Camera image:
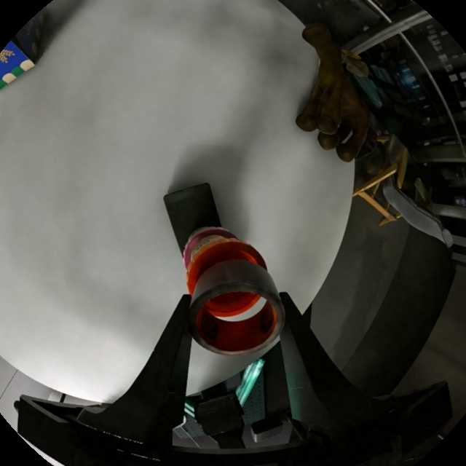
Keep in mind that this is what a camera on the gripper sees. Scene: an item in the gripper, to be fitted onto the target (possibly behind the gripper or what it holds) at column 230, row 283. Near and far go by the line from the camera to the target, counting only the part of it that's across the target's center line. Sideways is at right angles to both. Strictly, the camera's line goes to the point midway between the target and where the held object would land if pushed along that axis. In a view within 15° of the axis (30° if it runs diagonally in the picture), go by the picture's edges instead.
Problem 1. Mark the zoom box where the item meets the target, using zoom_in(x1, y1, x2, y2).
zoom_in(160, 200, 330, 370)
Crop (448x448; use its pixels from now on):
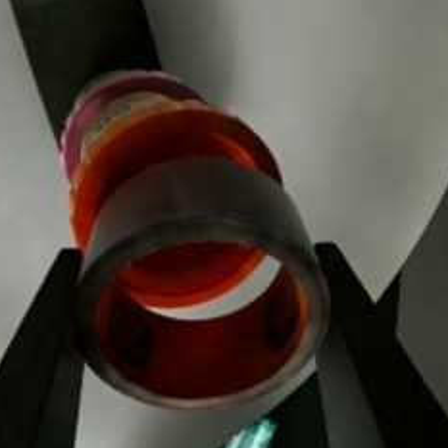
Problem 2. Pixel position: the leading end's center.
(197, 253)
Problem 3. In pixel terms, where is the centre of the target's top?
(185, 218)
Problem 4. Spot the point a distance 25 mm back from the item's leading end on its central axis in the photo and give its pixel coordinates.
(203, 328)
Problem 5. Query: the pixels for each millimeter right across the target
4.5
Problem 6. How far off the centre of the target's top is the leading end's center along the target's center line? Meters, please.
0.007 m
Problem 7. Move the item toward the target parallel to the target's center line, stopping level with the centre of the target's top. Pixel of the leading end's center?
(188, 238)
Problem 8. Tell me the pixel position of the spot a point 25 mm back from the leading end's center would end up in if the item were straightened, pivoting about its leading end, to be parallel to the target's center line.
(238, 316)
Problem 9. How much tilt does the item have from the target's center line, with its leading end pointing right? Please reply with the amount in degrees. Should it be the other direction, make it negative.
+15
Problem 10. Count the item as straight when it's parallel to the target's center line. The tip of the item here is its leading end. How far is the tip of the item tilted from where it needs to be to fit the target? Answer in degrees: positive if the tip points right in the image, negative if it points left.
+15°
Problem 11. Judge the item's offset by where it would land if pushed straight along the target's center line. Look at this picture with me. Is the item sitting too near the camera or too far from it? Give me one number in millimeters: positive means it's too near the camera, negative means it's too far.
-5 mm
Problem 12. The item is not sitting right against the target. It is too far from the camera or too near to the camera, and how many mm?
Too far from the camera, by 5 mm.
